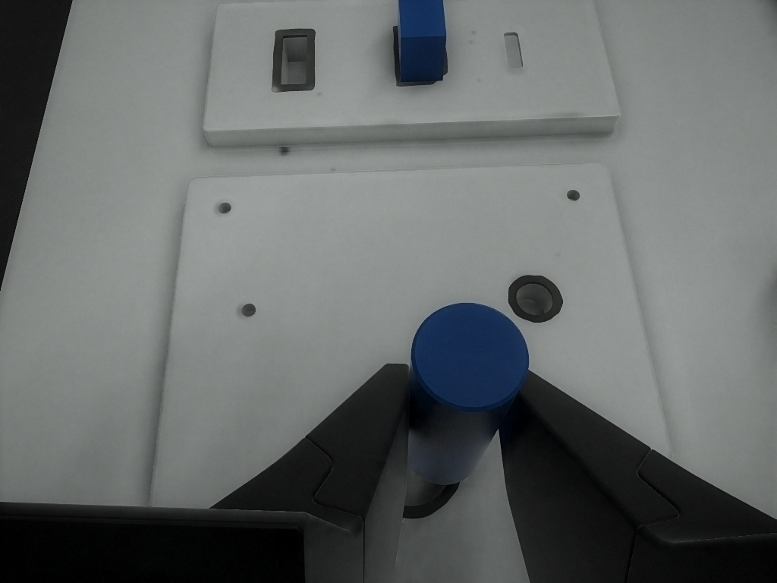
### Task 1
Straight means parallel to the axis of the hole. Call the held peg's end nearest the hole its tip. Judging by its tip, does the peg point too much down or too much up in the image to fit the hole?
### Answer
down
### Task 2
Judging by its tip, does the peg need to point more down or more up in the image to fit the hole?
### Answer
up
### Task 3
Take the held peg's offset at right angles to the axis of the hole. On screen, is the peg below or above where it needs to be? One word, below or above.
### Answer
above
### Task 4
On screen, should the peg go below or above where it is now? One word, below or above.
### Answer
below
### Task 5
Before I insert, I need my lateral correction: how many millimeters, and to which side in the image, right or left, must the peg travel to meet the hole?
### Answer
6.3 mm, left
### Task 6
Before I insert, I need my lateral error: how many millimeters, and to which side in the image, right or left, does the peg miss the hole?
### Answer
6.3 mm, right
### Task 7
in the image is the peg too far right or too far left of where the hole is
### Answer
too far right
